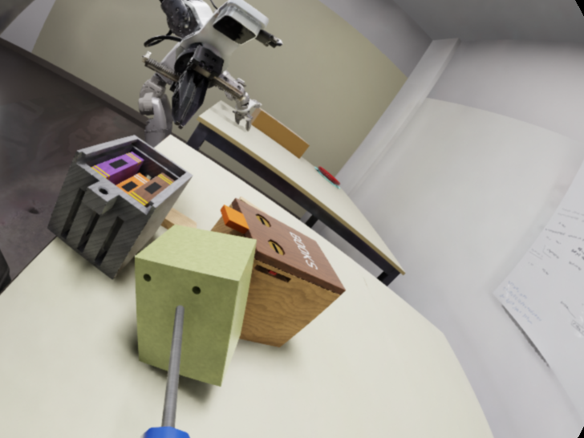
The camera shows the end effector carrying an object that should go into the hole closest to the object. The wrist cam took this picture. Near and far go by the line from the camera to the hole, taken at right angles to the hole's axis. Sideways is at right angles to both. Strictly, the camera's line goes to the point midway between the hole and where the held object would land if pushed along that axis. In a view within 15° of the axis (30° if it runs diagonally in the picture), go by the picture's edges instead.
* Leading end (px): x=180, y=307
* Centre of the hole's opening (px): x=196, y=290
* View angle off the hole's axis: 36°
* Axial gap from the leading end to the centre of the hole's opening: 16 mm
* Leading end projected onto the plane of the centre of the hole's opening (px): x=191, y=291
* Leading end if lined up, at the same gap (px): x=186, y=305
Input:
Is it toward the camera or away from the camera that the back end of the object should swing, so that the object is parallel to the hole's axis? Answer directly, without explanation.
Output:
Away
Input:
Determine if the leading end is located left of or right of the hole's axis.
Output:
Left
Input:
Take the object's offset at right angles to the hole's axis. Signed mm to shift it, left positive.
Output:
-2 mm
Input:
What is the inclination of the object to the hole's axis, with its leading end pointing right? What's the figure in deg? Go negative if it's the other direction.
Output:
-16
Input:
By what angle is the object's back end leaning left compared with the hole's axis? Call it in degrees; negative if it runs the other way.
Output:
-16
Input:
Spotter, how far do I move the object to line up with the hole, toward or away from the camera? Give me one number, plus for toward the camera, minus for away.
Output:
+3 mm
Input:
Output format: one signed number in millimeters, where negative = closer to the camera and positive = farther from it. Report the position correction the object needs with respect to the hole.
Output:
-3
